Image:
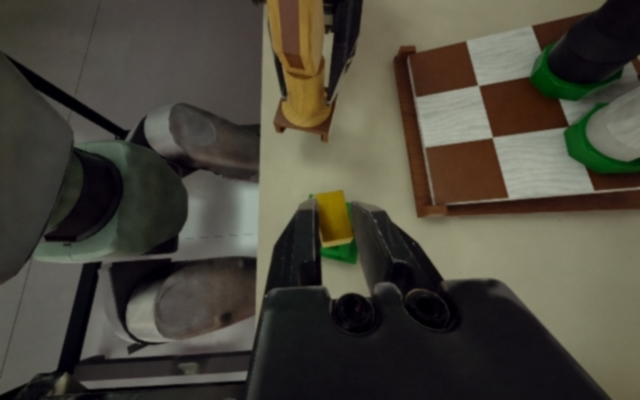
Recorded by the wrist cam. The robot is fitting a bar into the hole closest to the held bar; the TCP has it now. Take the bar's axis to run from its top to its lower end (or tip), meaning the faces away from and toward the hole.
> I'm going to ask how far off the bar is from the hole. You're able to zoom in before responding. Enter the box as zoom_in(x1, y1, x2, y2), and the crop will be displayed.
zoom_in(260, 170, 360, 270)
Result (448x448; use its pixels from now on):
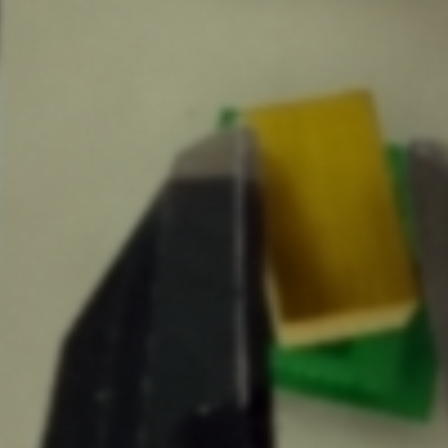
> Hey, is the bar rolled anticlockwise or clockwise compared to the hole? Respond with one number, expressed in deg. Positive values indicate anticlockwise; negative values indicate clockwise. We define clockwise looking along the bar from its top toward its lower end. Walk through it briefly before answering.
Across its lower end, its midline runs from (259, 246) to (384, 223)
Matched to the hole, that would run from (260, 221) to (385, 248)
So it's rolled about 23° anticlockwise
Answer: 23
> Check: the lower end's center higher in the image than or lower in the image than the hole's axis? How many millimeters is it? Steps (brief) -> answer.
Lower end at (322, 235), hole at (321, 263)
Gap along the axis ≈ 32.4 mm
Pushed straight in, it lands at (310, 264)
Its miss has a component of 1.3 px toward the bottom of the picture
Scale that way ≈ 6.3 px/mm
Offset = 1.3 / 6.3 = 0.2 mm
Answer: 0.2 mm lower
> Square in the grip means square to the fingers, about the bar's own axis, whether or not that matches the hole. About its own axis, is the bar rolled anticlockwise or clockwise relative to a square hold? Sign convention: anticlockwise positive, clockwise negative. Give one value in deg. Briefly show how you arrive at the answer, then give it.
Across its lower end, its midline runs from (259, 246) to (384, 223)
Square in the fingers, that would run from (258, 237) to (386, 232)
So it's rolled about 8° anticlockwise
Answer: 8
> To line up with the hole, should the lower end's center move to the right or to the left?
Right
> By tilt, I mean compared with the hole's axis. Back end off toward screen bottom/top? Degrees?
Toward screen top, 7°
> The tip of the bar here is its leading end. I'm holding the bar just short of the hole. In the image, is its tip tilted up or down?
Down
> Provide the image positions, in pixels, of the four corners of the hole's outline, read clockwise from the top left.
(285, 168), (392, 192), (358, 363), (247, 337)
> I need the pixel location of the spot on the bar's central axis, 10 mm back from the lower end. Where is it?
(326, 211)
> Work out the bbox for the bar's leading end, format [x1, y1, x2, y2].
[242, 130, 409, 349]
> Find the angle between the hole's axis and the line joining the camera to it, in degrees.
7
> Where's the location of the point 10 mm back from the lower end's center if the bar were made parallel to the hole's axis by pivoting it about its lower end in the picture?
(327, 222)
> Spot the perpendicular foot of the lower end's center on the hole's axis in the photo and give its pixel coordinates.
(335, 233)
